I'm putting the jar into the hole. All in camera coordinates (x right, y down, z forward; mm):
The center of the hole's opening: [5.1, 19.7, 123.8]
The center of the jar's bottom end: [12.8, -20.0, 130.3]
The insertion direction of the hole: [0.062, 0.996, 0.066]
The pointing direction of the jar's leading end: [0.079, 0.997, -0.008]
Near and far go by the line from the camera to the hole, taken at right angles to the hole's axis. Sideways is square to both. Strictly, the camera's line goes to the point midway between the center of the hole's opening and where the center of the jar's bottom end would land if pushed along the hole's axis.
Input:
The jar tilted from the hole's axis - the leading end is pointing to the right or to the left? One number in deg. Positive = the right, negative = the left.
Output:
1
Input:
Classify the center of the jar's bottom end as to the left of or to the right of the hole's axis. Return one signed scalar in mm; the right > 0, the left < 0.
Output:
9
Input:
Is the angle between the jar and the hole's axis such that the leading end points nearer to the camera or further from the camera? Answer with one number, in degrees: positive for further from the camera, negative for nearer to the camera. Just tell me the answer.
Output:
-4
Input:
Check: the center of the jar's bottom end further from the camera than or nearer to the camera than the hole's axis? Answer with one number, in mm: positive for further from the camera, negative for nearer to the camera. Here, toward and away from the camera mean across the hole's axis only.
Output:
10
